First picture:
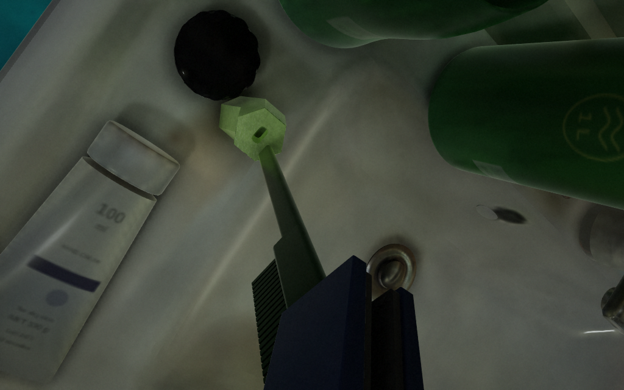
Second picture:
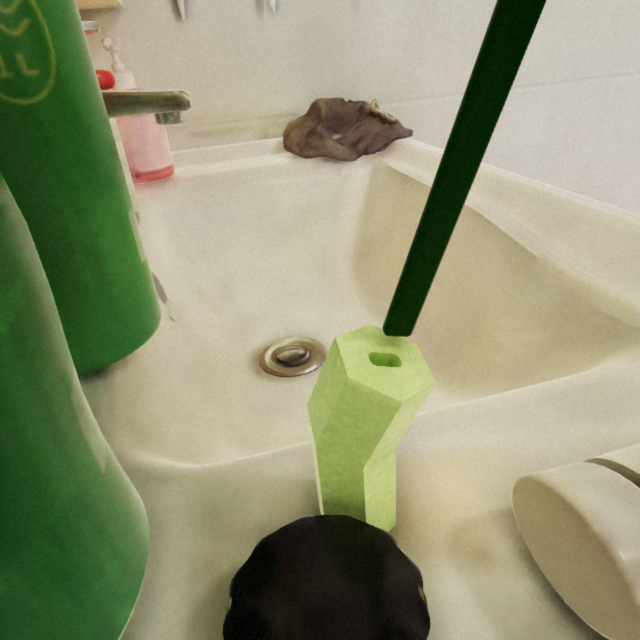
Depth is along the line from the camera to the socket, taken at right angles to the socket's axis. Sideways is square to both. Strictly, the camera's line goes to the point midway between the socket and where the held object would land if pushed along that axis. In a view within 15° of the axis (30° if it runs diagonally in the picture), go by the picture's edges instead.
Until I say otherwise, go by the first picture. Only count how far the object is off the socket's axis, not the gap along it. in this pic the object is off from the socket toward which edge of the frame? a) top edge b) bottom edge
b

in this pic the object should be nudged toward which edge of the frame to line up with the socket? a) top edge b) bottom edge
a

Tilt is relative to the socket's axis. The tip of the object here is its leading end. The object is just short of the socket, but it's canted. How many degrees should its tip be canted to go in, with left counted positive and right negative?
-5°

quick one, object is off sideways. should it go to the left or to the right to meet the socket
to the left

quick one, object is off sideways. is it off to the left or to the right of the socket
to the right

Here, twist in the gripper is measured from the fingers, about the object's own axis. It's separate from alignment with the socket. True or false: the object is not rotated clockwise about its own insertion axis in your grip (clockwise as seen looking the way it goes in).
False
